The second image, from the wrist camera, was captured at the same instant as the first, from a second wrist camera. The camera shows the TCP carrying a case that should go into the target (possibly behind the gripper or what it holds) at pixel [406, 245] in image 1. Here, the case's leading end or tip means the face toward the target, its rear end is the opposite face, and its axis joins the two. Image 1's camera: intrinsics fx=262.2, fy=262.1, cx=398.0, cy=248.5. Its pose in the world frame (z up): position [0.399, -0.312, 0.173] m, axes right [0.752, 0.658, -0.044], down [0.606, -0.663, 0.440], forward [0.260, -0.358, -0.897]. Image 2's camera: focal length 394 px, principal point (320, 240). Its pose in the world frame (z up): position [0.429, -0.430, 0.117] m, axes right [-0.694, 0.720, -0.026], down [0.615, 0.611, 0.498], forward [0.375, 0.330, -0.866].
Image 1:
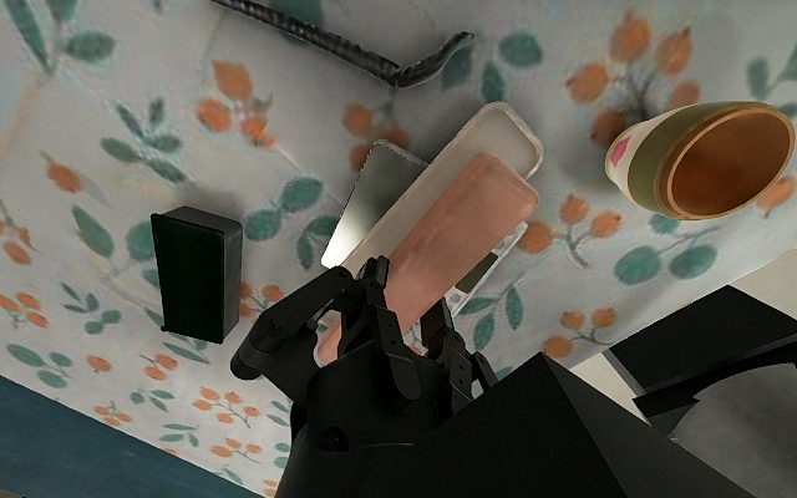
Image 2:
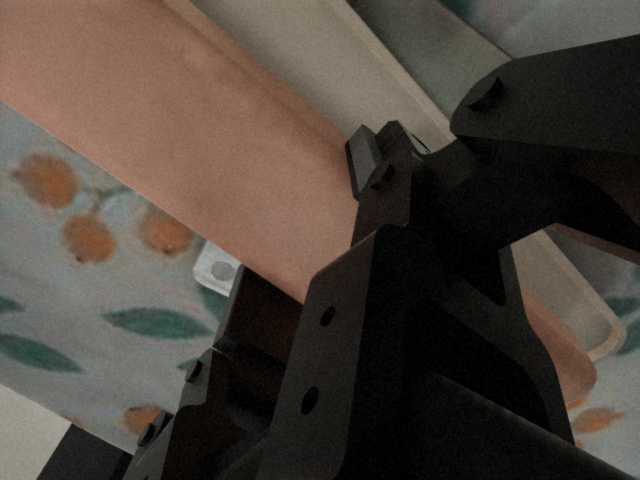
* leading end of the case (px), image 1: (407, 279)
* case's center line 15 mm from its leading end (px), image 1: (406, 291)
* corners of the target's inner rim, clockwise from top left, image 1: (497, 98), (546, 156), (348, 338), (304, 309)
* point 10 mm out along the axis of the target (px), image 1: (405, 251)
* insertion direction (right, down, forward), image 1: [0.04, -0.44, 0.90]
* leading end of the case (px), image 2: (330, 218)
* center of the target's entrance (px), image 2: (412, 212)
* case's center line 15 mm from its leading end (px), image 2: (328, 241)
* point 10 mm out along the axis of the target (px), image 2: (418, 227)
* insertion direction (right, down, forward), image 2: [0.03, -0.50, 0.87]
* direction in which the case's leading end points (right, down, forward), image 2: [0.06, -0.49, 0.87]
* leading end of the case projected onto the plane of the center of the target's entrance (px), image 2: (330, 211)
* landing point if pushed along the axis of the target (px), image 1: (407, 276)
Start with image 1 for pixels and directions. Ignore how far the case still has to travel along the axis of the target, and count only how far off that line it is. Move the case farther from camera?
No
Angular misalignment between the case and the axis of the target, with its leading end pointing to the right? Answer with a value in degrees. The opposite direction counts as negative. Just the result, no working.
1
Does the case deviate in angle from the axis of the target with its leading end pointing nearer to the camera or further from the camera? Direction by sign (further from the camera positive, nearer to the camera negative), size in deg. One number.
-2
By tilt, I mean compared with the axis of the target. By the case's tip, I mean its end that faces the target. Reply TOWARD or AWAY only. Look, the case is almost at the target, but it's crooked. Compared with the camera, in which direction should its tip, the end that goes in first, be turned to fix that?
AWAY
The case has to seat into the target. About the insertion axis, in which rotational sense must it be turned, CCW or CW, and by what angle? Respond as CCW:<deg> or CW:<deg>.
CW:5
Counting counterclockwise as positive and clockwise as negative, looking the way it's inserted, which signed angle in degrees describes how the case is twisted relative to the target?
5°
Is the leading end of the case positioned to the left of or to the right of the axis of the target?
right
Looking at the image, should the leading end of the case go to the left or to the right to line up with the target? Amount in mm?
left, 1.7 mm
